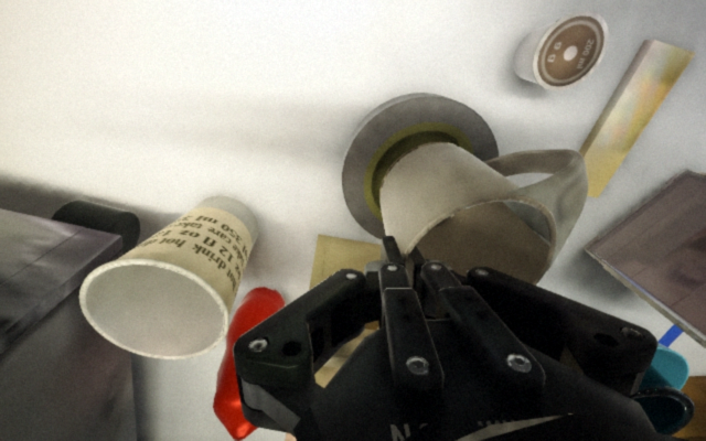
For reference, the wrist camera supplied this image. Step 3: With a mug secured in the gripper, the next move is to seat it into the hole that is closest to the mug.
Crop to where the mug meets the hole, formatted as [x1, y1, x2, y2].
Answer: [320, 80, 550, 310]
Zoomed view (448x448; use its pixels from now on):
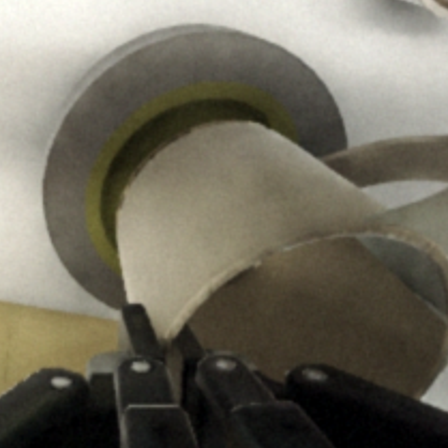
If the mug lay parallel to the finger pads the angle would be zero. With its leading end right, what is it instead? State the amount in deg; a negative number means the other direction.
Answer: 0
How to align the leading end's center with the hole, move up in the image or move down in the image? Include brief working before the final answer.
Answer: Leading end at (208, 214), hole at (194, 196)
Gap along the axis ≈ 9.2 mm
Pushed straight in, it lands at (203, 206)
Its miss has a component of 9.9 px down in the image
Scale that way ≈ 2.14 px/mm
Offset = 9.9 / 2.14 = 4.6 mm
Answer: up
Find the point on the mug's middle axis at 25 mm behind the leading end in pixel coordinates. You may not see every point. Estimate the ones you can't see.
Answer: (225, 240)
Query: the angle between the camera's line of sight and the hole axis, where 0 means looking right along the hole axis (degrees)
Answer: 26°
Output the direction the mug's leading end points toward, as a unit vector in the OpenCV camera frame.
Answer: [-0.04, -0.51, 0.86]
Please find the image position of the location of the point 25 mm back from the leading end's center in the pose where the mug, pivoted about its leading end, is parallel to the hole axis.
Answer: (224, 239)
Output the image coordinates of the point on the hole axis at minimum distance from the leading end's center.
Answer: (199, 204)
